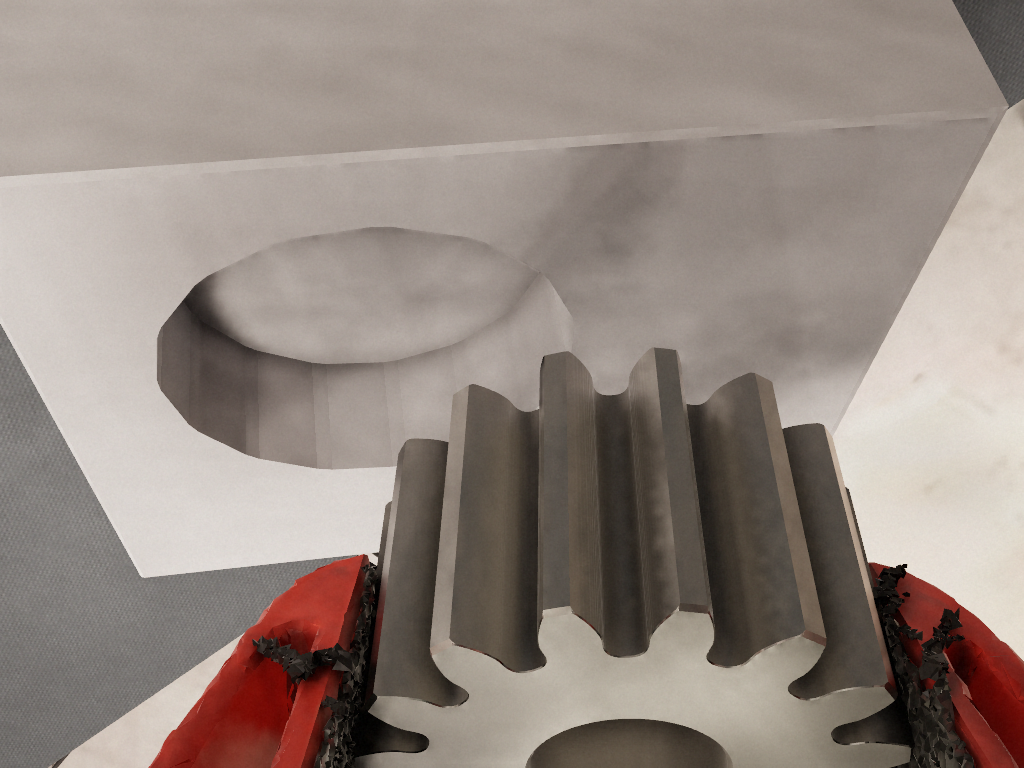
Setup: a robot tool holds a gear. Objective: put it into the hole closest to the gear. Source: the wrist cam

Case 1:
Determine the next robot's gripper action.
Tilt the gear's back end 8° right and 15° away from the camera, pivoting on its leading end. Shift the gear 2.14 cm left and 0.23 cm away from the camera. Then push it straight in.
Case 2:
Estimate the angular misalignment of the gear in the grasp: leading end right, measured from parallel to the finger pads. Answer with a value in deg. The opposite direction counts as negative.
0
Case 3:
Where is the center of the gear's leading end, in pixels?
x=614, y=517
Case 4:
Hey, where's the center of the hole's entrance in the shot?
x=370, y=366
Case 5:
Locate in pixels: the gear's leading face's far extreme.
x=612, y=649
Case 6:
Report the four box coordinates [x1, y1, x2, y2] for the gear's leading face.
[387, 345, 848, 648]
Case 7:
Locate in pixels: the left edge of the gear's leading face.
x=388, y=526
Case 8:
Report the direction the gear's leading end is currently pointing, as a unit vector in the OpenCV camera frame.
[0.02, -0.68, 0.74]
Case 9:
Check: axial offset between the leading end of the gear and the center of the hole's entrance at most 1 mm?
no
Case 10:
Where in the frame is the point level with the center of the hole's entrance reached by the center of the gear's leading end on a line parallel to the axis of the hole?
x=573, y=323
